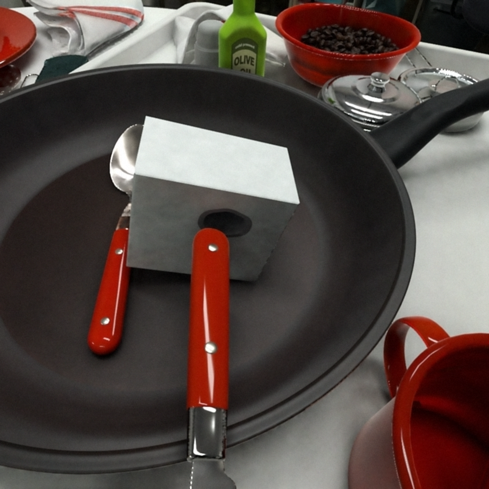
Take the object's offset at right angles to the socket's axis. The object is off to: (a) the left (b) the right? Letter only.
a
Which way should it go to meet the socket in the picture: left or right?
Right
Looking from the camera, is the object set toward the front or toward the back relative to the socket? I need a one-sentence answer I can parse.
It is set toward the front.
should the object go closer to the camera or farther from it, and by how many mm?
farther from the camera, 5 mm
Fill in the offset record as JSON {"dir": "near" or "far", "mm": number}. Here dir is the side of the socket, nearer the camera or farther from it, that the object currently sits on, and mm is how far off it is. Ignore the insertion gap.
{"dir": "near", "mm": 5}
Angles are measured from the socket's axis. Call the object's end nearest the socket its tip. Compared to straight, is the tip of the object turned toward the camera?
No
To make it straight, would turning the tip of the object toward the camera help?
Yes
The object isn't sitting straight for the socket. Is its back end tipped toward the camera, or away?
Toward
